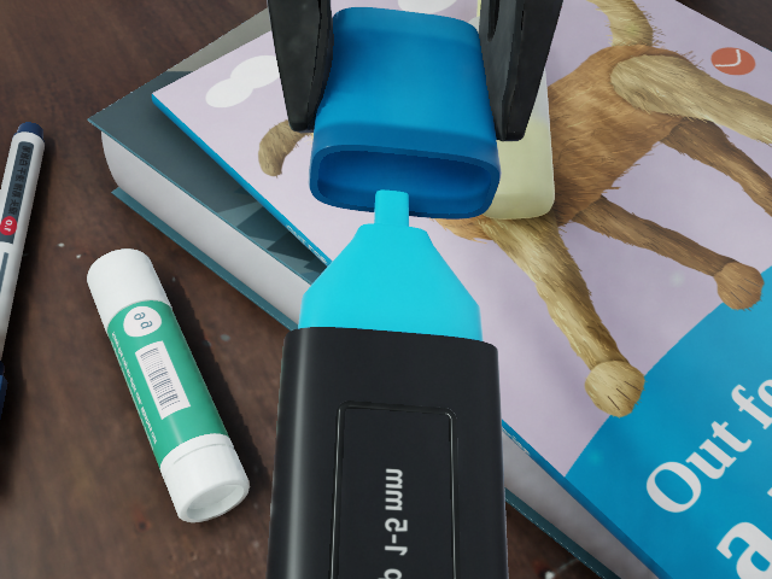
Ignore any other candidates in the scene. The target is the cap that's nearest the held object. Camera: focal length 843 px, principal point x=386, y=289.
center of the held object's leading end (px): x=391, y=190
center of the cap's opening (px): x=404, y=183
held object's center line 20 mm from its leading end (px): x=389, y=316
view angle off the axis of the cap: 47 deg
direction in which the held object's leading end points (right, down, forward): [0.02, -0.88, 0.48]
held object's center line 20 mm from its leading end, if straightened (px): x=391, y=305
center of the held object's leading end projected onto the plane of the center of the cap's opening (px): x=391, y=187

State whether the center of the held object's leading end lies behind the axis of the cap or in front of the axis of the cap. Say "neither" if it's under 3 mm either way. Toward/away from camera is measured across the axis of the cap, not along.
neither

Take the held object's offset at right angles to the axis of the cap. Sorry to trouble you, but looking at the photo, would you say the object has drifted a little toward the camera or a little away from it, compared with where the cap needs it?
away

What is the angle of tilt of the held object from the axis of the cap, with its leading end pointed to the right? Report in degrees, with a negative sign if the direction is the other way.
1

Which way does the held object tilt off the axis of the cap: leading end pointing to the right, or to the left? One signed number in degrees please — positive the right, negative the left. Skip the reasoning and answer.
1

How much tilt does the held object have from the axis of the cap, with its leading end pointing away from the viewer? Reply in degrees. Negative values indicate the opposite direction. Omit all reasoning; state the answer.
-8

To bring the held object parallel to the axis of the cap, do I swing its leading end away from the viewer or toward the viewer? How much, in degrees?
8 deg away
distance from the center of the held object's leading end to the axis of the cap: 1.9 mm
